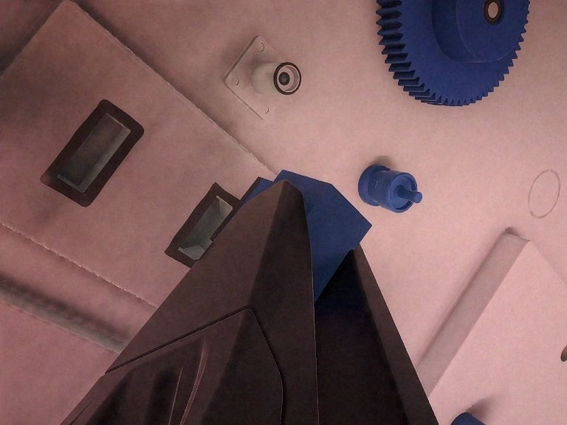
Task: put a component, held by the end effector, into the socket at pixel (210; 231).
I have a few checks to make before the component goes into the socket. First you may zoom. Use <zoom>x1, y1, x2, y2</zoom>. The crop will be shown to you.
<zoom>100, 30, 380, 310</zoom>
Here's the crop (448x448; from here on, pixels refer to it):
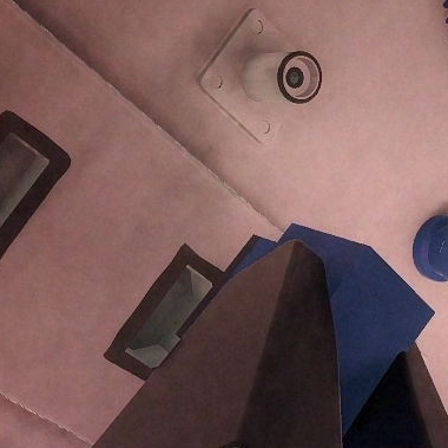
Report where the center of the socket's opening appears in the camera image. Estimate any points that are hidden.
(177, 322)
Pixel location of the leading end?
(235, 301)
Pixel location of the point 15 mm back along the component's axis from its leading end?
(290, 329)
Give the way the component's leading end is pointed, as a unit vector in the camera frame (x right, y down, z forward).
[-0.49, -0.21, 0.85]
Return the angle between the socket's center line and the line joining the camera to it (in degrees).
26°
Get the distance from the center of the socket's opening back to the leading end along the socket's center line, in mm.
33.1 mm
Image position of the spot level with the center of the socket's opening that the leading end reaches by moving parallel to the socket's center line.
(154, 253)
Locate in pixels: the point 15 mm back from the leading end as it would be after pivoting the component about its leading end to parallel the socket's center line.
(289, 332)
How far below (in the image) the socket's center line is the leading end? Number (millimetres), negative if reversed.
-12.7
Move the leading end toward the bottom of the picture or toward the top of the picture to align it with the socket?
down
